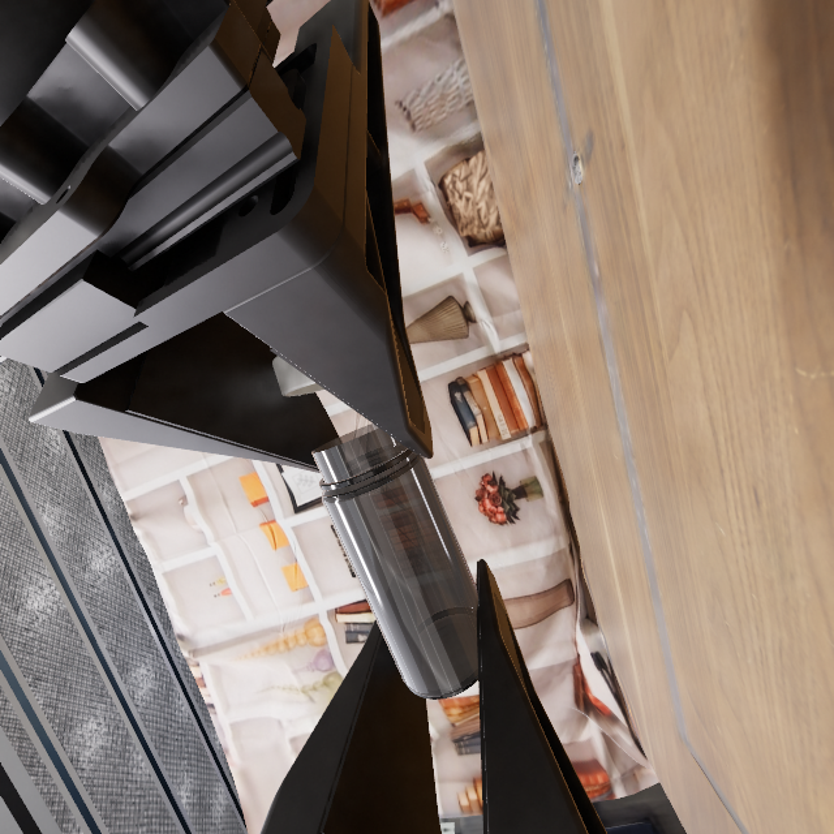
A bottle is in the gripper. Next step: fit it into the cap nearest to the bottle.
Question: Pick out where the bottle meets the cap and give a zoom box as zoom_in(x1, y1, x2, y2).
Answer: zoom_in(190, 250, 660, 720)
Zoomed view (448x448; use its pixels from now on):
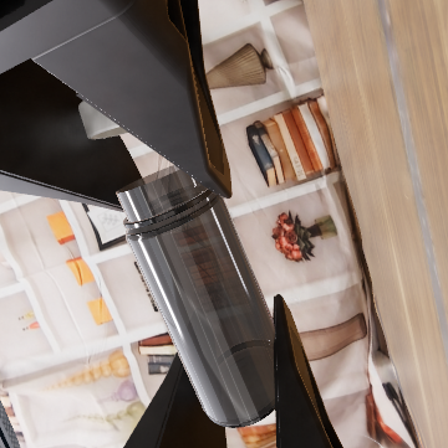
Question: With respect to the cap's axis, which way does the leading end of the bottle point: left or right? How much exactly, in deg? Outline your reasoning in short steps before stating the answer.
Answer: Leading end at x=157, y=174
50 mm back along its center line: x=211, y=299
If it were straight, that would be at x=198, y=306
The difference has a component of 14.6 px right
At about 2.8 px/mm, that's 14.6 / 2.8 = 5.2 mm
Its rear end leans asin(5.2 / 50) = 6° that way, so its leading end points left
Answer: left, 6°
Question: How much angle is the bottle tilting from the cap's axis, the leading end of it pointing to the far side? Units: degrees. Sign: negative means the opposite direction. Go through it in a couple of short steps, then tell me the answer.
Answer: Leading end at x=157, y=174
50 mm back along its center line: x=211, y=299
If it were straight, that would be at x=198, y=306
The difference has a component of 0.8 px to the far side
At about 1.36 px/mm, that's 0.8 / 1.36 = 0.6 mm
Its rear end leans asin(0.6 / 50) = 1° that way, so its leading end points to the near side
Answer: -1
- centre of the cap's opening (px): x=142, y=125
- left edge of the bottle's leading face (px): x=116, y=192
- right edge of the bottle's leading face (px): x=197, y=157
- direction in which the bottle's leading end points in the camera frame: [-0.37, -0.92, -0.11]
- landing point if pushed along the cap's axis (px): x=142, y=125
